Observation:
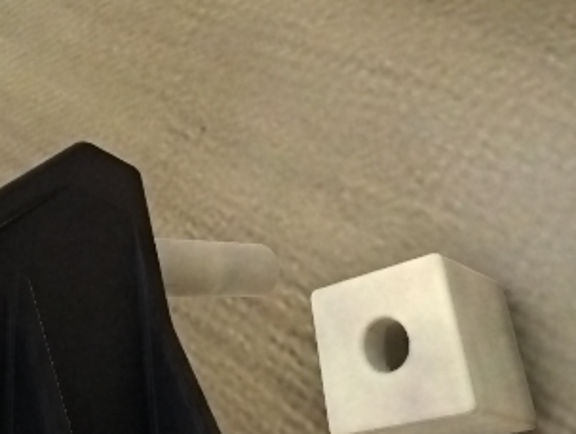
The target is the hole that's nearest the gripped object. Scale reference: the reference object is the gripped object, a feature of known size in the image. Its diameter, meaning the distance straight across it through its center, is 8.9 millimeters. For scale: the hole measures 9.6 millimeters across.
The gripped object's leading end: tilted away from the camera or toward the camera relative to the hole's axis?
away
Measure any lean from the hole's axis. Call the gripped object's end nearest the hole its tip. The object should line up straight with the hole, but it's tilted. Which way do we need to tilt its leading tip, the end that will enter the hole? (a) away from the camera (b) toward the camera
b
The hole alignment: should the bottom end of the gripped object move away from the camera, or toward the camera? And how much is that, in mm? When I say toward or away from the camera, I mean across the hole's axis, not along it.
toward, 7 mm
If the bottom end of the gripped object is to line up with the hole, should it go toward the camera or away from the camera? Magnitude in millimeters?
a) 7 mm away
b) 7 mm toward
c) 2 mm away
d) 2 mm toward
b
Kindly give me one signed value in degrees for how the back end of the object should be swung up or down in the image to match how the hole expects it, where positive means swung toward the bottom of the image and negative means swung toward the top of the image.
-10°
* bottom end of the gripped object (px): (259, 270)
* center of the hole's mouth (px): (383, 344)
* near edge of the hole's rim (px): (407, 352)
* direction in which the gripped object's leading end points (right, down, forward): [0.65, 0.20, 0.73]
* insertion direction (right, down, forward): [0.66, 0.38, 0.65]
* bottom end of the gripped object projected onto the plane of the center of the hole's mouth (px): (359, 306)
